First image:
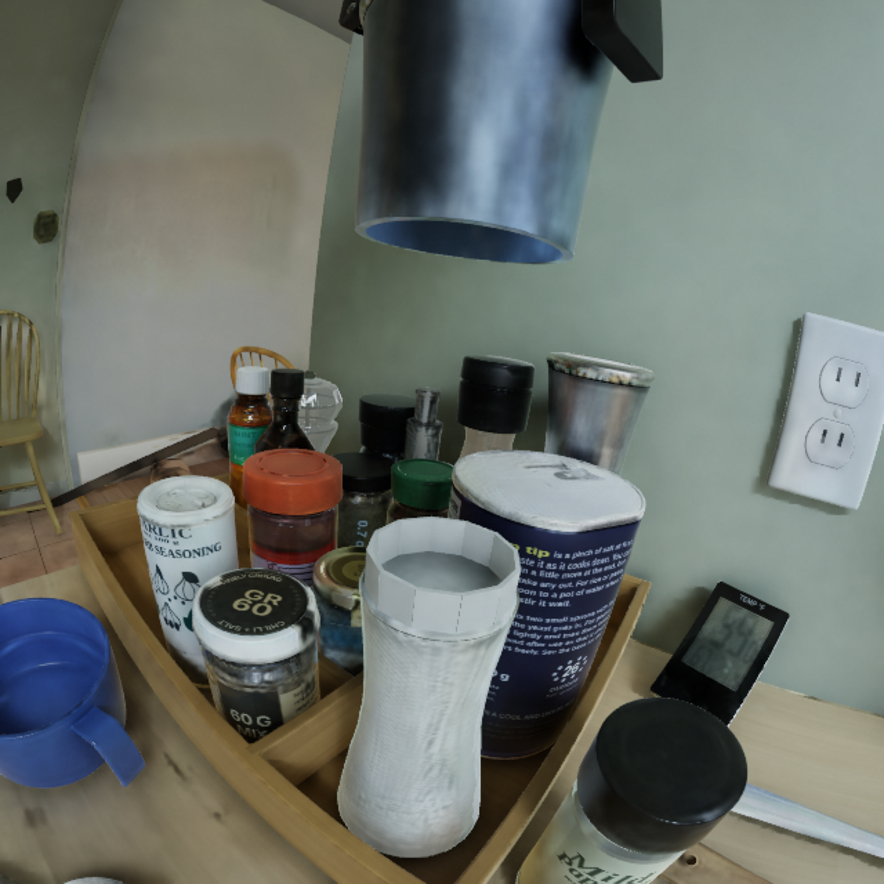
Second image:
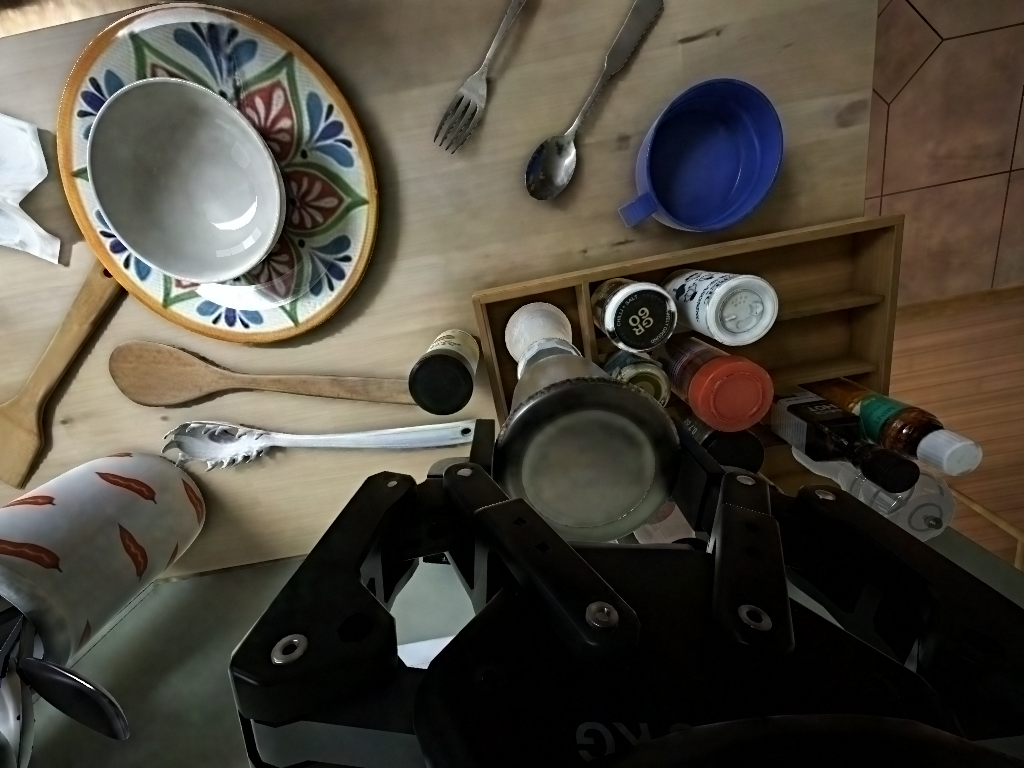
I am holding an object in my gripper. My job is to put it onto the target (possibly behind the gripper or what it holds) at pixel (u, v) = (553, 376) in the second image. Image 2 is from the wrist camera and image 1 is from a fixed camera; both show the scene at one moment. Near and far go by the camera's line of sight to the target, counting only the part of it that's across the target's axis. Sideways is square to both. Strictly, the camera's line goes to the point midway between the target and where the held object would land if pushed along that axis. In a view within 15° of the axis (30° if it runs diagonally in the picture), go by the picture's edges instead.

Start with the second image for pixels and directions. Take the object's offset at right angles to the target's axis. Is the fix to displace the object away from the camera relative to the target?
Yes
